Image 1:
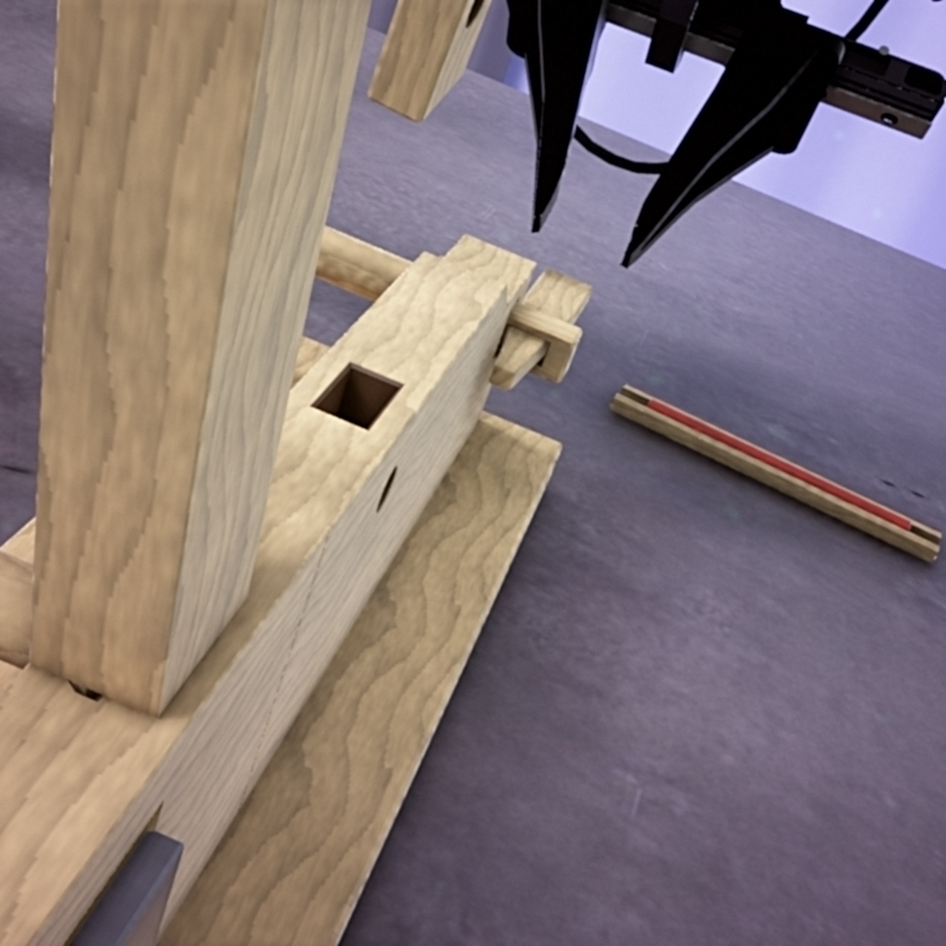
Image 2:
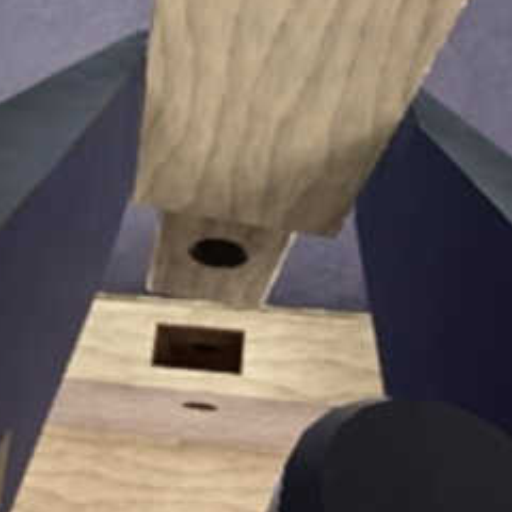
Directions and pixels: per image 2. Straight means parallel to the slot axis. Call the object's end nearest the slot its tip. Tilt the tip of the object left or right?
Right
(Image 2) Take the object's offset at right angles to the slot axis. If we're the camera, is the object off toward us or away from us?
toward us
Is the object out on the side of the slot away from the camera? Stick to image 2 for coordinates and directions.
No
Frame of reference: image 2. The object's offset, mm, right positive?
5.8 mm
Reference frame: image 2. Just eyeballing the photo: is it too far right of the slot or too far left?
It's too far right.
